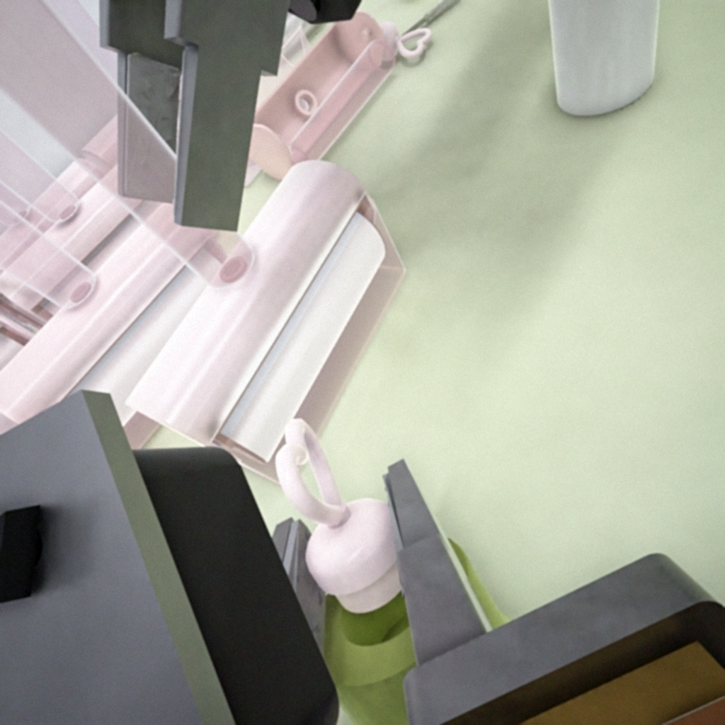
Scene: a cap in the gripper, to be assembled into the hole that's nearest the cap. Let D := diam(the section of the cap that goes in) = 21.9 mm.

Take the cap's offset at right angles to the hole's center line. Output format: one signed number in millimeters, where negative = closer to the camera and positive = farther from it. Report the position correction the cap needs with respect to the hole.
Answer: -4.5

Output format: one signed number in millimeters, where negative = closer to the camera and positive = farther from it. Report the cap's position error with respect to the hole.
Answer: 4.5

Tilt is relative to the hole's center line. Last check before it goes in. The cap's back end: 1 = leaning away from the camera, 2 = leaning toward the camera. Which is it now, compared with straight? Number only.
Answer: 2

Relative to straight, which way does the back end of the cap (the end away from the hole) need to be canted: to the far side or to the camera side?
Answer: Far side
